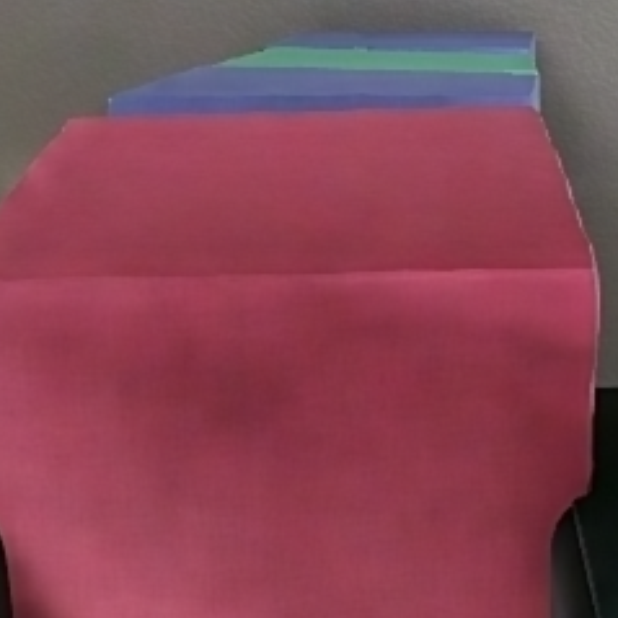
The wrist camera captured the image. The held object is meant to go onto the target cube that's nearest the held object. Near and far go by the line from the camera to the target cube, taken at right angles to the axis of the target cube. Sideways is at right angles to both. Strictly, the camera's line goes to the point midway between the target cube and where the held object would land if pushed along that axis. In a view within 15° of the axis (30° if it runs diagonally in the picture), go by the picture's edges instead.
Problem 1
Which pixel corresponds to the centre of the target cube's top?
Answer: [316, 312]
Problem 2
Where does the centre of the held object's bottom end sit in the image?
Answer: [309, 328]
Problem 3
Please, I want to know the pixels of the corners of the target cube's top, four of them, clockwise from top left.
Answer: [103, 88], [534, 93], [532, 538], [105, 525]
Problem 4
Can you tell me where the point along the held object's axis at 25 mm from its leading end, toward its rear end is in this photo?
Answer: [299, 415]
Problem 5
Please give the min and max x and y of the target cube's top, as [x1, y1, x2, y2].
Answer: [103, 88, 534, 538]
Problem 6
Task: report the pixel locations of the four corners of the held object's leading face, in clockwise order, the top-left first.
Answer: [63, 115], [536, 102], [539, 527], [91, 544]
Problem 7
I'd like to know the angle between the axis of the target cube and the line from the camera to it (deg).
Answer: 16
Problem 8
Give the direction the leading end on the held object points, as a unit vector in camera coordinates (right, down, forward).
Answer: [-0.04, -0.18, 0.98]
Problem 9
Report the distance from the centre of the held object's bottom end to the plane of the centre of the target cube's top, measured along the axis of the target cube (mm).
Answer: 8.1
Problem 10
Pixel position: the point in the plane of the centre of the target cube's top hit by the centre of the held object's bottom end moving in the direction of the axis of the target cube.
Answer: [318, 313]
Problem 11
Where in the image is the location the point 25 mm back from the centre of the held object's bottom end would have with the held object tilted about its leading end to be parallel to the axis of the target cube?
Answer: [275, 383]
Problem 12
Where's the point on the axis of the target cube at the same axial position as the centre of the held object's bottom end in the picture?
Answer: [307, 327]
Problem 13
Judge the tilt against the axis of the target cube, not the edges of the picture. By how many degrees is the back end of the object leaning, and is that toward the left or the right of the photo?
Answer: 10°, toward the right.
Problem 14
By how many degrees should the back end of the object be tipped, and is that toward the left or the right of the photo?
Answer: 10°, toward the left.
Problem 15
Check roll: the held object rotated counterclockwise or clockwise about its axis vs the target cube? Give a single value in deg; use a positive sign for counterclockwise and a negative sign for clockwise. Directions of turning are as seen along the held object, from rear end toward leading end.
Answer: 1
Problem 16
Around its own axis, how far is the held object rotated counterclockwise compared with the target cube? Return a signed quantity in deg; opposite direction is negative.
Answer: 1
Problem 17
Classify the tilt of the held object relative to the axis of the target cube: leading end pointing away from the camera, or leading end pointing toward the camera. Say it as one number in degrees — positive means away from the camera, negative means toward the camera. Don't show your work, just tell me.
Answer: -4
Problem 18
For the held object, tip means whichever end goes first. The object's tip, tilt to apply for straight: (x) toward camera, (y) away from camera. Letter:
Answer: y
